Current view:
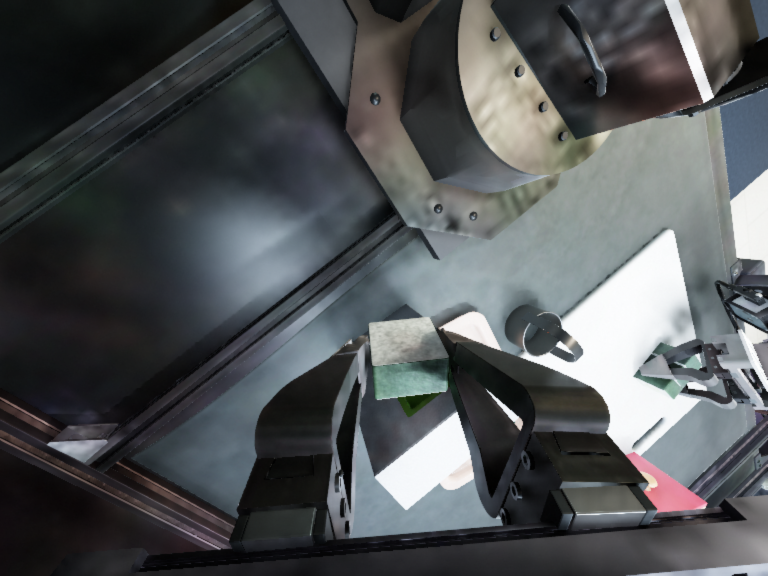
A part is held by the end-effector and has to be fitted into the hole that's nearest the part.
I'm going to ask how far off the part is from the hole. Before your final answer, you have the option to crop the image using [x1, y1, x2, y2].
[270, 280, 540, 550]
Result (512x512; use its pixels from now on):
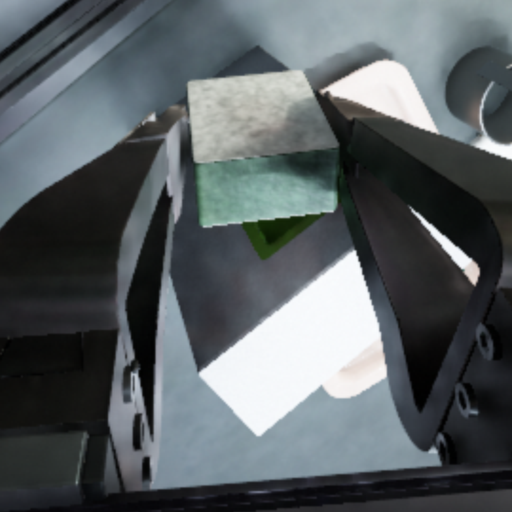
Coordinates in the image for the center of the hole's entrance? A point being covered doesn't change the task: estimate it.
(288, 179)
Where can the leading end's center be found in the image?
(256, 170)
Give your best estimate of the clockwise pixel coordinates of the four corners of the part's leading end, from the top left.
(190, 137), (301, 125), (338, 213), (198, 229)
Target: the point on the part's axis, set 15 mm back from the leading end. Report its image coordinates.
(255, 128)
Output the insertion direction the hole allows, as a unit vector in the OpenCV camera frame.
[0.50, 0.79, 0.35]
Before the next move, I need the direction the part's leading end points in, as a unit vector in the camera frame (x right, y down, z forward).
[0.06, 0.91, 0.41]
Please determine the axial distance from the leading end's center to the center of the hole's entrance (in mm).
29.5
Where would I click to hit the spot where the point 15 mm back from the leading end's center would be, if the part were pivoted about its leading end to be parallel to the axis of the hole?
(230, 134)
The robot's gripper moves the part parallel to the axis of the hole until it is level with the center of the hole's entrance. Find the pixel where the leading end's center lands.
(301, 235)
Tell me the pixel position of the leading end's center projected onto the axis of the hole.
(248, 119)
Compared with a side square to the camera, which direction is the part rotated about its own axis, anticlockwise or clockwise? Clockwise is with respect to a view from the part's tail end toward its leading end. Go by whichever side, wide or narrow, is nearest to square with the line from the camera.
Anticlockwise
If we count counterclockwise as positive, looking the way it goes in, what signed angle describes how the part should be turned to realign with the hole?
14°
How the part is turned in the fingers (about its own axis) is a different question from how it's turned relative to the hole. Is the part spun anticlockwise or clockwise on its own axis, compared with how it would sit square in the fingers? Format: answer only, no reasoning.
Anticlockwise
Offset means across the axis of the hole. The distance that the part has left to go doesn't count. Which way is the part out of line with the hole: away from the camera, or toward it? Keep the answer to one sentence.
It is out of line toward the camera.
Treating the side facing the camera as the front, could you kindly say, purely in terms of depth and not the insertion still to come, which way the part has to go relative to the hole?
Toward the back
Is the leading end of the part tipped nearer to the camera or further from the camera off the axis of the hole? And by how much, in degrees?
9° further
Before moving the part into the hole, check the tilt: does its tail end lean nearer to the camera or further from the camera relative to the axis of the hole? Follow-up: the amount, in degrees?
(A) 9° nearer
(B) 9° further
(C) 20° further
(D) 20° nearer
A
